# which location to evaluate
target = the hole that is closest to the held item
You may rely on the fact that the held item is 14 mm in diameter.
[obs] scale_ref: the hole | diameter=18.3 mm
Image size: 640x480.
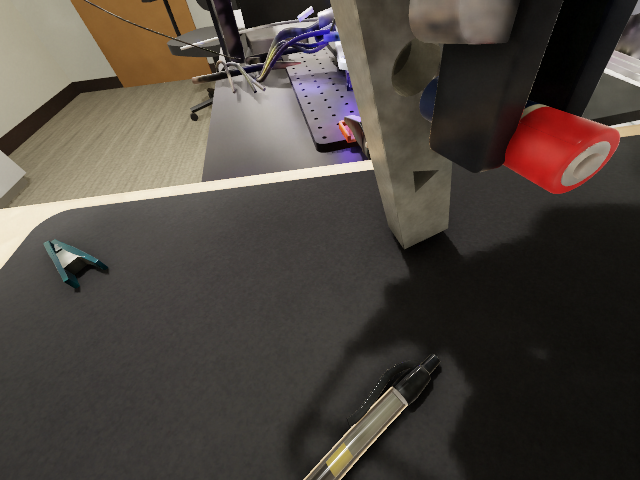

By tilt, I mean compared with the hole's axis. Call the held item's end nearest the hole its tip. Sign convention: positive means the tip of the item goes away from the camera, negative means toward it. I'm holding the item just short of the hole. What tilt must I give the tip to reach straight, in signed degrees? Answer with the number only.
-4
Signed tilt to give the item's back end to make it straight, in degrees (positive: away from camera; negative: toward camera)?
+4°
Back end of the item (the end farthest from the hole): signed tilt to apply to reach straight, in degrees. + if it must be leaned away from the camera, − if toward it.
4°
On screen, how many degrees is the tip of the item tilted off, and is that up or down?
5°, down
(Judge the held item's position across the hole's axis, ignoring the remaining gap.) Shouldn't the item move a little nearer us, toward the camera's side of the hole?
Yes
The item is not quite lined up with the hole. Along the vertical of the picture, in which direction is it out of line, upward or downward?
Downward
